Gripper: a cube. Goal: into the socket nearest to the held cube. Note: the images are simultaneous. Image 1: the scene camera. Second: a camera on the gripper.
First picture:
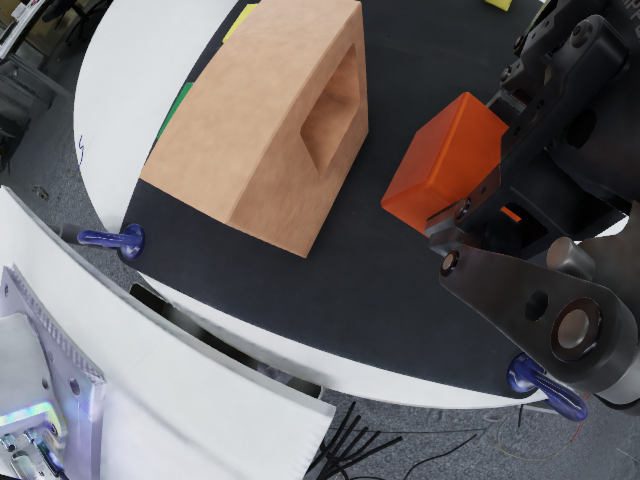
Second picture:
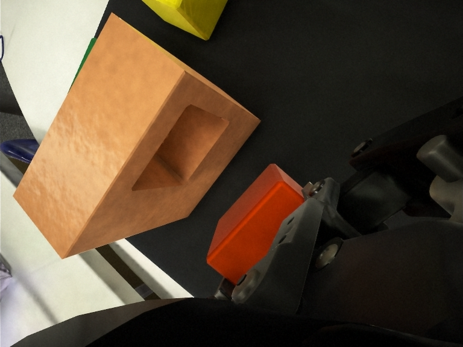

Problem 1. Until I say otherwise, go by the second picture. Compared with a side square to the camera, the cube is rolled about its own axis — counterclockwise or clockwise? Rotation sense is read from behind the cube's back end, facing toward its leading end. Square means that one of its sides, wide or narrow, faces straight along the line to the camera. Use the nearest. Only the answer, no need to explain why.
counterclockwise
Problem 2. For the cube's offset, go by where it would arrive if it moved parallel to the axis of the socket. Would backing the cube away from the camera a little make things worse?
Yes
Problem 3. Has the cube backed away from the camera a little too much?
Yes
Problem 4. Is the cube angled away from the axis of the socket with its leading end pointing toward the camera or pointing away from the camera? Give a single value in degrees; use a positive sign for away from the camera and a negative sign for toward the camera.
-19
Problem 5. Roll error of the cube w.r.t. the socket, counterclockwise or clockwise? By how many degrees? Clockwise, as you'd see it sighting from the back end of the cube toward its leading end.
3 degrees clockwise
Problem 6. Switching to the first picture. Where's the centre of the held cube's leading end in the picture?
[420, 150]
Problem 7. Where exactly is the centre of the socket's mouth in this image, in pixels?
[336, 114]
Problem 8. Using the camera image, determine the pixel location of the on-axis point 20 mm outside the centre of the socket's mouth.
[377, 128]
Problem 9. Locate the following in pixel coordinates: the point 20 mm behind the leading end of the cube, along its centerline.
[454, 175]
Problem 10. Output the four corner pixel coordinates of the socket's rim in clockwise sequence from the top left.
[354, 40], [360, 104], [321, 179], [298, 131]
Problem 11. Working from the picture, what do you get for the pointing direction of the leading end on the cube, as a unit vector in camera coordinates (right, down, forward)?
[-0.86, -0.50, -0.11]
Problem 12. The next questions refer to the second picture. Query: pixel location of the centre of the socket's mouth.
[186, 152]
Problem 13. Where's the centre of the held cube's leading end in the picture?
[242, 204]
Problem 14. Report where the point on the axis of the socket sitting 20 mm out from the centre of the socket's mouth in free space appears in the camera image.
[212, 176]
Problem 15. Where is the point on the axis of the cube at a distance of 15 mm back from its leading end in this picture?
[264, 223]
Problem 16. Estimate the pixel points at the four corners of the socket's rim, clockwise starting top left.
[188, 103], [230, 121], [184, 185], [129, 191]
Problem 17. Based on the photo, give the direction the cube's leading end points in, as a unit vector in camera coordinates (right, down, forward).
[-0.76, -0.65, -0.07]
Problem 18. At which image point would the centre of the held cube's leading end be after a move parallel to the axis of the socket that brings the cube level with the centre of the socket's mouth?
[187, 153]
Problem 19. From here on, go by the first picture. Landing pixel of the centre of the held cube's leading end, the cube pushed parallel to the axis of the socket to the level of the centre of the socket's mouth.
[336, 118]
